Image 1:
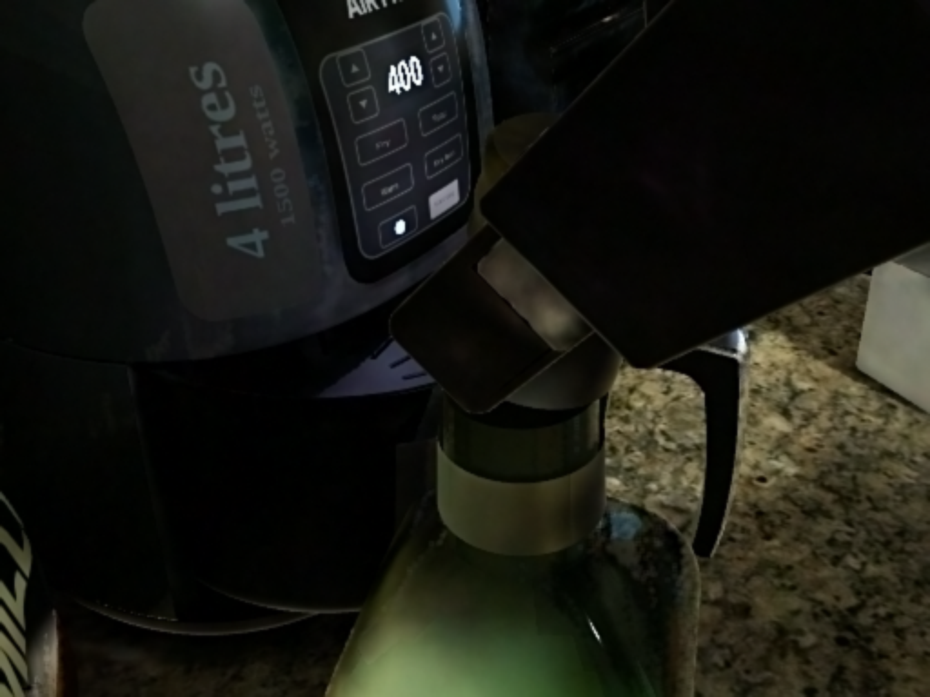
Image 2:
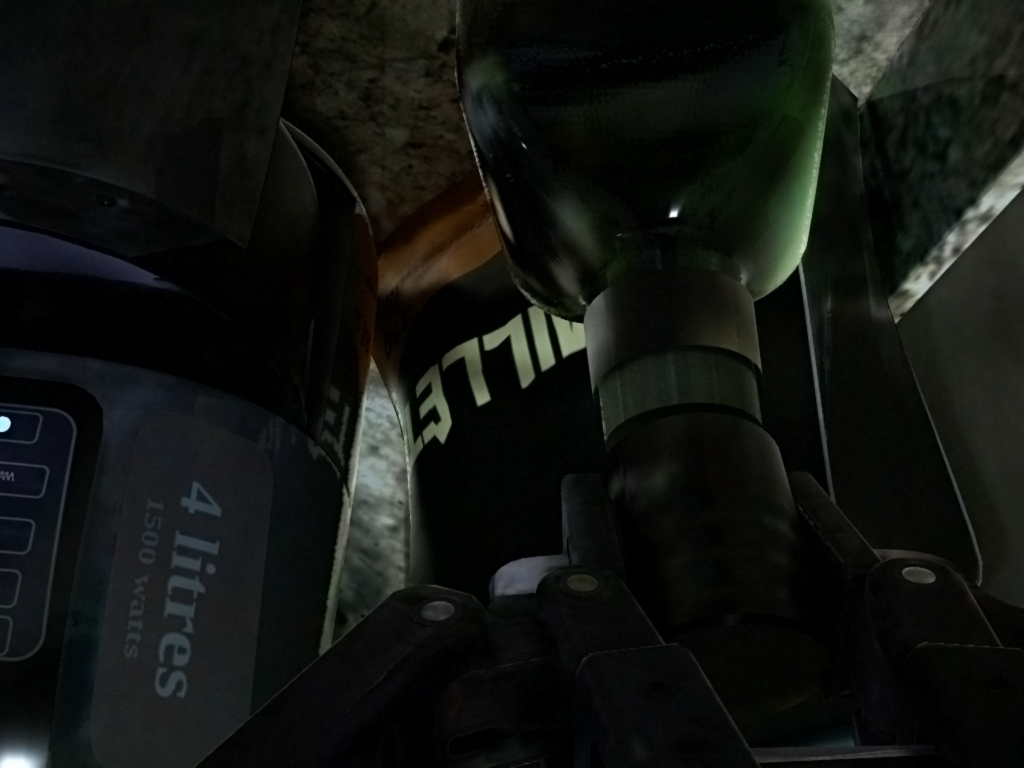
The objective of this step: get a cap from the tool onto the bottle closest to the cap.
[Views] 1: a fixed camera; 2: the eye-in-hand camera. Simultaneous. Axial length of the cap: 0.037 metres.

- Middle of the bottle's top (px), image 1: [520, 382]
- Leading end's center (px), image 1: [530, 349]
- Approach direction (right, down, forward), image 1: [0.03, 0.85, 0.53]
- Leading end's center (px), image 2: [689, 474]
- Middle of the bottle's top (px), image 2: [683, 441]
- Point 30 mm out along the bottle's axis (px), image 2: [704, 608]
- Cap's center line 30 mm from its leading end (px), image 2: [718, 631]
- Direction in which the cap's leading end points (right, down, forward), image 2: [-0.01, -0.71, 0.71]
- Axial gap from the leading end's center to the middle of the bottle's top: 0.0072 m
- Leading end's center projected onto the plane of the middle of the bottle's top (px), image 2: [684, 436]
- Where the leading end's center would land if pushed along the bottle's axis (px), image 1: [530, 384]
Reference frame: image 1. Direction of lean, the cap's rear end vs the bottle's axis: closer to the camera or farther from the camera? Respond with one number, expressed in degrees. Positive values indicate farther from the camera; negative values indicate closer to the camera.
-5
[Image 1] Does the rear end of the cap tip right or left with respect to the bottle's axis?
Right
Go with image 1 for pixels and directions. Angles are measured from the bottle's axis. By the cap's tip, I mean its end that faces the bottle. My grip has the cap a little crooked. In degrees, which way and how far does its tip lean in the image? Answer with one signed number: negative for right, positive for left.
13°
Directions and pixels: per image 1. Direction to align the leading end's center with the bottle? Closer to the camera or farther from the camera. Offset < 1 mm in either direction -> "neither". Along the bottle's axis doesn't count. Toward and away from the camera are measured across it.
neither
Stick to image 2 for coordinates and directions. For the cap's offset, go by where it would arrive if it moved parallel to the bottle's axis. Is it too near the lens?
Yes
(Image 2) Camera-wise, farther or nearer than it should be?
Nearer
